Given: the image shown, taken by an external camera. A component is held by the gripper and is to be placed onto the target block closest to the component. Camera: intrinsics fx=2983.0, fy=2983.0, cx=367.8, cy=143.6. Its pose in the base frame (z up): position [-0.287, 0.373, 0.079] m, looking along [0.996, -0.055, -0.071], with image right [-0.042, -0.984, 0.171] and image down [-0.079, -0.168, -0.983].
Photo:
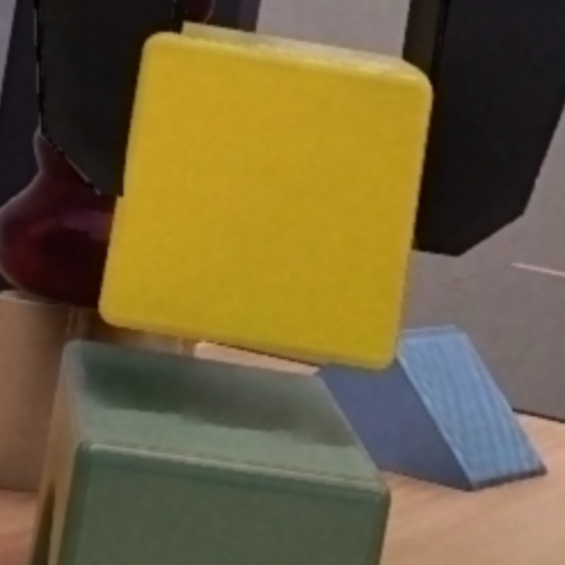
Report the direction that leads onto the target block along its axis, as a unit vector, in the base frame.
[0.00, 0.00, -1.00]
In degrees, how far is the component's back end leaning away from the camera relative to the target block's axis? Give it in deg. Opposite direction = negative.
-1
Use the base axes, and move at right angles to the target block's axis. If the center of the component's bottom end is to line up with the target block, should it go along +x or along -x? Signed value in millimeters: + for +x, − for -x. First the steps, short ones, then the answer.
Move right ≈ -2.2 mm, along [-0.02, -1.00, 0.00]
Move farther from the camera ≈ -0.3 mm, along [1.00, -0.02, 0.00]
x: -2.2 × -0.02 + -0.3 × 1.0 = -0.3 mm
=> -0.3
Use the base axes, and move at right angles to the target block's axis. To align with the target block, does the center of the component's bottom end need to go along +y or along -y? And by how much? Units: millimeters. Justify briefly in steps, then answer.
Move right ≈ -2.2 mm, along [-0.02, -1.00, 0.00]
Move farther from the camera ≈ -0.3 mm, along [1.00, -0.02, 0.00]
y: -2.2 × -1.0 + -0.3 × -0.02 = 2.2 mm
=> +y, 2.2 mm
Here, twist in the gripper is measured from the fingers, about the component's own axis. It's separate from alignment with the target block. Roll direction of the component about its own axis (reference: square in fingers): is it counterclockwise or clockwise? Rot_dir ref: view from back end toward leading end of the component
Clockwise
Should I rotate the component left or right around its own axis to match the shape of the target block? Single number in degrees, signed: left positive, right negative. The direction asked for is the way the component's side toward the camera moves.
-7
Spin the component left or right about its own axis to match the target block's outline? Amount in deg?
Right, 7°
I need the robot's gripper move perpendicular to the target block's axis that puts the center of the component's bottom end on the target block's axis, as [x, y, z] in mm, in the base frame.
[-0.2, 2.2, 0.0]
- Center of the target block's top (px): [215, 403]
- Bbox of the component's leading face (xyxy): [95, 285, 393, 373]
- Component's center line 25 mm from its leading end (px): [290, 86]
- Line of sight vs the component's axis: 81°
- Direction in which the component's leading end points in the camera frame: [-0.17, 0.98, 0.08]
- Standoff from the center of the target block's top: 8.3 mm
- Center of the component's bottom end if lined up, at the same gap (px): [228, 324]
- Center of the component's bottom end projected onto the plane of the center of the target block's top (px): [236, 406]
